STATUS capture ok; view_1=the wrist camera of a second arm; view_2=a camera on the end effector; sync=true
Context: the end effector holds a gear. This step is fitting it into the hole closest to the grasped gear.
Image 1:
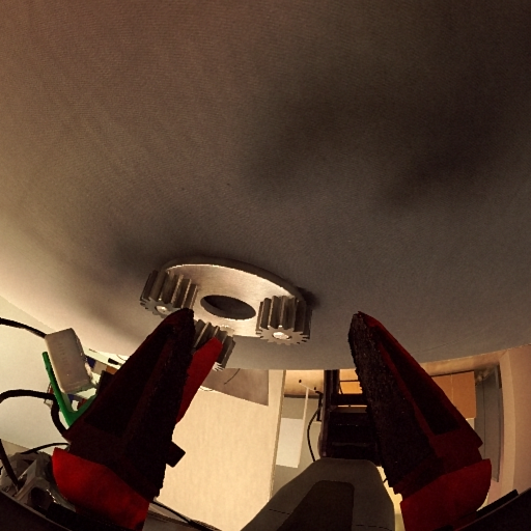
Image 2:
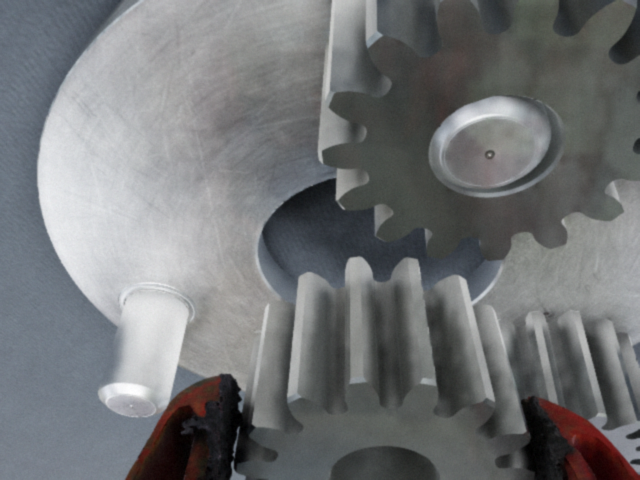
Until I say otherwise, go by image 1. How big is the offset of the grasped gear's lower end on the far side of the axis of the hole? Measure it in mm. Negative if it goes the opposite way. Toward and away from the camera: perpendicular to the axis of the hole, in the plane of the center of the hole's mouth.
-1
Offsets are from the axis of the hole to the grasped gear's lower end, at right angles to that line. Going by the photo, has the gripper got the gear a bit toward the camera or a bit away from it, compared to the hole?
A bit toward the camera, 1 mm.
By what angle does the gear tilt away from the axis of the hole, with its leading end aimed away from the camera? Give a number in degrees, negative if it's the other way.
4
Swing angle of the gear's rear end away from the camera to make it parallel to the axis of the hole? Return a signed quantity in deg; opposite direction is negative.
4
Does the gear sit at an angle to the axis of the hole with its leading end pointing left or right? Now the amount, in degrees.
13° right
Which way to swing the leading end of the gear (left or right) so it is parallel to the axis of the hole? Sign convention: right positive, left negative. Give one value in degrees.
-13
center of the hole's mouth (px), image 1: (227, 309)
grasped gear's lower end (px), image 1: (213, 333)
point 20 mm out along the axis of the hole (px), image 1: (222, 329)
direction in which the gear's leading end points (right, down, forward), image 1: [0.34, -0.71, 0.62]
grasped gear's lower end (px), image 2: (376, 351)
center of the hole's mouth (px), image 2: (378, 262)
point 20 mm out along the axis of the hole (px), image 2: (379, 345)
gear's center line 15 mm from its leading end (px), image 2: (380, 422)
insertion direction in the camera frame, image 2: [0.05, -0.75, 0.66]
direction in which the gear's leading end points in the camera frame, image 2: [0.03, -0.58, 0.81]
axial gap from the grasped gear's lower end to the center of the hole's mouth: 26 mm
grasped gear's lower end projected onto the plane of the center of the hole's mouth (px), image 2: (375, 239)
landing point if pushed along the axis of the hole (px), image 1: (219, 306)
